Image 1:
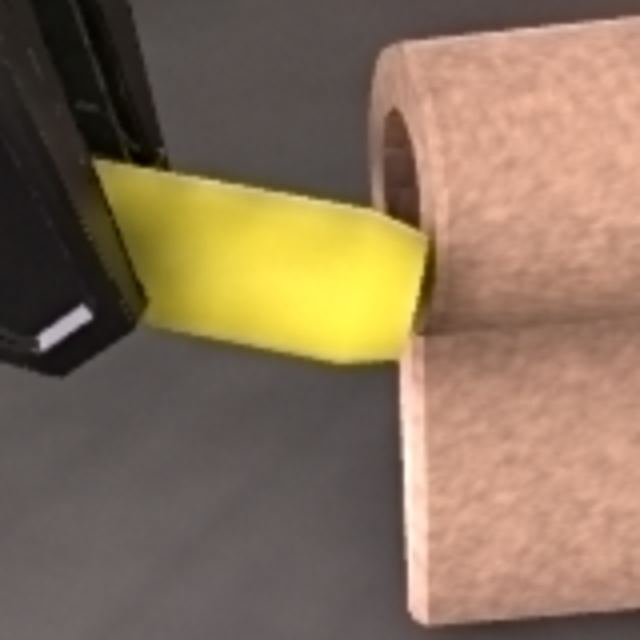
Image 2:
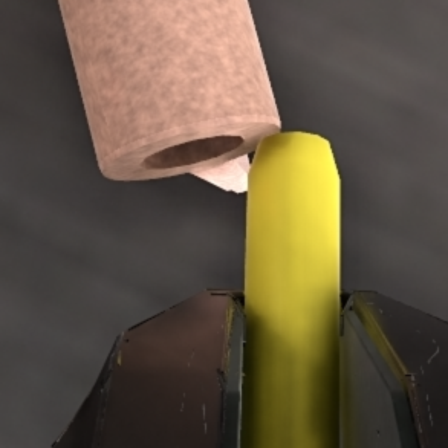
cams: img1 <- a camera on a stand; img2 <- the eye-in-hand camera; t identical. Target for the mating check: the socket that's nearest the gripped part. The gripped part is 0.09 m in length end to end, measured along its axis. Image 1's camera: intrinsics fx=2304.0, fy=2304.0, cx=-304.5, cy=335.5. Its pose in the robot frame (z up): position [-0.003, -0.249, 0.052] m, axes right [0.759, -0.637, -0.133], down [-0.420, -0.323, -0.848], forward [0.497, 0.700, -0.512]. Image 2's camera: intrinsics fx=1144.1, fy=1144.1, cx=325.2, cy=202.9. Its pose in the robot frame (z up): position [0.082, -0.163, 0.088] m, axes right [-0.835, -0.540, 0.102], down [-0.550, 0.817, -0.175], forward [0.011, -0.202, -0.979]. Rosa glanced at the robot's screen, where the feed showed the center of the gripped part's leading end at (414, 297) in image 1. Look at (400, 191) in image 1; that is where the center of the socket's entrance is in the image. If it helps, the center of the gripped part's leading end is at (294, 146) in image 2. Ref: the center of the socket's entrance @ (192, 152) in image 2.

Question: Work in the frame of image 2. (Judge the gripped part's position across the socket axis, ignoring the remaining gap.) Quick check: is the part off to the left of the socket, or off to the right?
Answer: It's off to the right.
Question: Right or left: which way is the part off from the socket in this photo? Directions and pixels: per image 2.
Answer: It's off to the right.
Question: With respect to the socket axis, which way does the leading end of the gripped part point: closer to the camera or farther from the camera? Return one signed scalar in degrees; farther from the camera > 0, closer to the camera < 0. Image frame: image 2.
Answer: 12
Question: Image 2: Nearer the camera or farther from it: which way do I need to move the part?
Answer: Nearer the camera.
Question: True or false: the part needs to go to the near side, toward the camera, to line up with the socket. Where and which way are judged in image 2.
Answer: True
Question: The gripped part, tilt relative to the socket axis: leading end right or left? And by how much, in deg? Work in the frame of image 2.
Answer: 15 degrees right
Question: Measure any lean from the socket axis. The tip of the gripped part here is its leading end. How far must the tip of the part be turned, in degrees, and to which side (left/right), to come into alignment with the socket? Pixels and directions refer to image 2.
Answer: 15 degrees, left
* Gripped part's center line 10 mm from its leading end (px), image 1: (225, 261)
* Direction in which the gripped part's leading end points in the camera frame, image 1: [0.95, 0.20, -0.24]
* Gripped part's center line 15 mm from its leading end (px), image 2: (292, 304)
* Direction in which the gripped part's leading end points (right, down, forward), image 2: [0.00, -0.94, 0.34]
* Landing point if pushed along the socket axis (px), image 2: (290, 132)
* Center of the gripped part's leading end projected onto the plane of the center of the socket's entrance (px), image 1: (439, 295)
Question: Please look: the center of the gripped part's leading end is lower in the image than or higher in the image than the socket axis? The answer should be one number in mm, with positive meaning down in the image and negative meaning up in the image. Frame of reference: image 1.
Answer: 6
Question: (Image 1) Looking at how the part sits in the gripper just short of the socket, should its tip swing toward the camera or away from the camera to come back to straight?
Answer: Its tip should swing 9° away from the camera.
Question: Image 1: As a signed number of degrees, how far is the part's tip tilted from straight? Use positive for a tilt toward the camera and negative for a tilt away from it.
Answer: +9°
